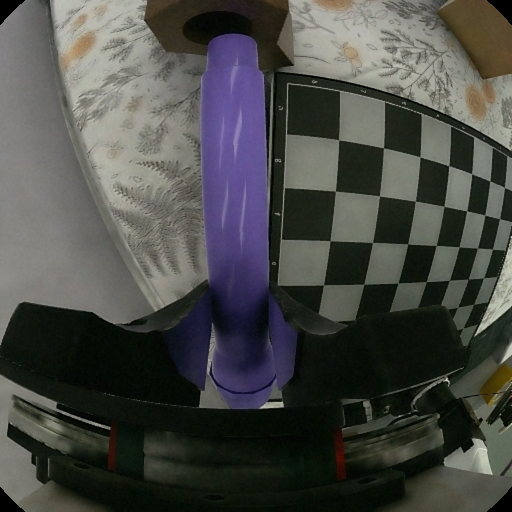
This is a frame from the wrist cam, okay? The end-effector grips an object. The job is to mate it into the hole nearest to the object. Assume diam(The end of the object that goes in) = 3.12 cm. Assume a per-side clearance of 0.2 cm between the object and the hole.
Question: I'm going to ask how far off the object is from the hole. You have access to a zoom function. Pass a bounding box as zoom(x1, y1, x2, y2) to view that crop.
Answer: zoom(90, 0, 360, 270)
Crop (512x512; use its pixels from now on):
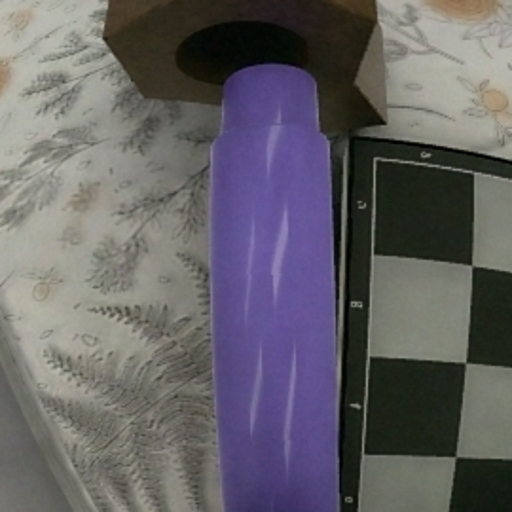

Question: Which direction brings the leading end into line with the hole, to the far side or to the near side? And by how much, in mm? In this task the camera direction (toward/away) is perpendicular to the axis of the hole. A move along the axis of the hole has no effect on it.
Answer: Near side, 6.3 mm

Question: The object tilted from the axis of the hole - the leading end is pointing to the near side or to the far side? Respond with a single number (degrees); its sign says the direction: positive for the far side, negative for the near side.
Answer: 1

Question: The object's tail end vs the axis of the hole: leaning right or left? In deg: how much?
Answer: 0 degrees
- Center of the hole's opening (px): (242, 57)
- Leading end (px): (270, 83)
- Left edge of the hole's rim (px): (175, 62)
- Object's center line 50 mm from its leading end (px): (271, 248)
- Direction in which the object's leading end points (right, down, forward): [-0.02, -0.94, -0.35]
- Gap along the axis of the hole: 5.9 mm
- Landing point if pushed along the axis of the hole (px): (270, 67)
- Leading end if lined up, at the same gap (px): (242, 73)
